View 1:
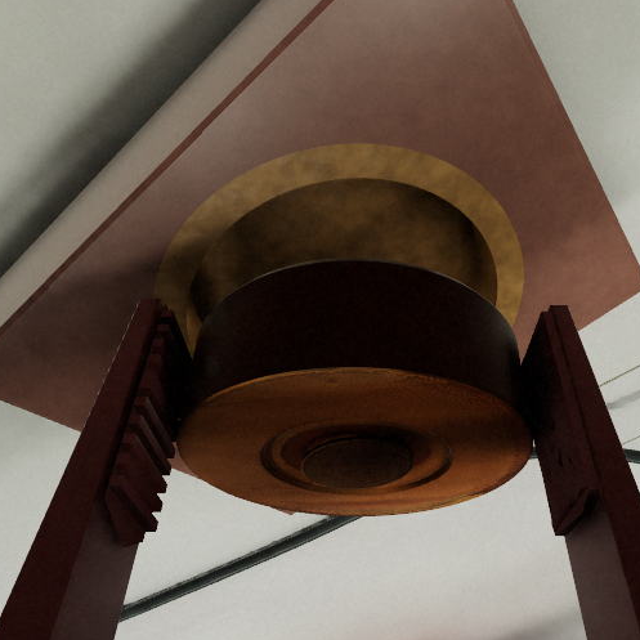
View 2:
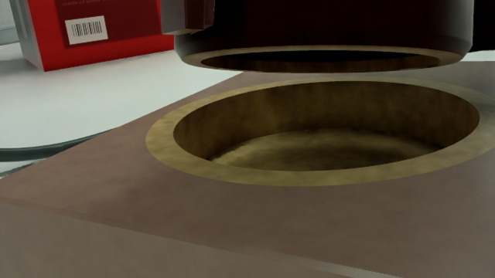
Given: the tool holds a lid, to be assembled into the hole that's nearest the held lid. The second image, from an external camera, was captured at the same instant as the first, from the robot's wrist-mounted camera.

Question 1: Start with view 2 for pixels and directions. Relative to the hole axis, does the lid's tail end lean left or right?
right
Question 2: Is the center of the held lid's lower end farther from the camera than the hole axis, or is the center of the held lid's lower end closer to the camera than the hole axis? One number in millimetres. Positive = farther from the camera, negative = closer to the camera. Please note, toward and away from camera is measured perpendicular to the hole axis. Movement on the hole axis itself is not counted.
0
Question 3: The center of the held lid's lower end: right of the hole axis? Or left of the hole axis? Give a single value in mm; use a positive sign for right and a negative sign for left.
0
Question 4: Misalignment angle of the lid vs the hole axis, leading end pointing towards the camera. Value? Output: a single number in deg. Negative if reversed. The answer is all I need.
16
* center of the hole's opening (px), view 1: [350, 324]
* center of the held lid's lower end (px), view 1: [360, 360]
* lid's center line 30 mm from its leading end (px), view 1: [358, 469]
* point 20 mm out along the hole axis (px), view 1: [364, 375]
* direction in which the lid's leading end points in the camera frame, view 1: [-0.02, -0.85, 0.53]
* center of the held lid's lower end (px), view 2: [316, 63]
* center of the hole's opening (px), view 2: [318, 114]
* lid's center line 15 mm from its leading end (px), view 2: [317, 10]
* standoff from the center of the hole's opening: 15 mm
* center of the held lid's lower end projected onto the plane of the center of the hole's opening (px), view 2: [319, 114]
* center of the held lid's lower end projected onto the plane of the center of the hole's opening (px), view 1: [350, 323]
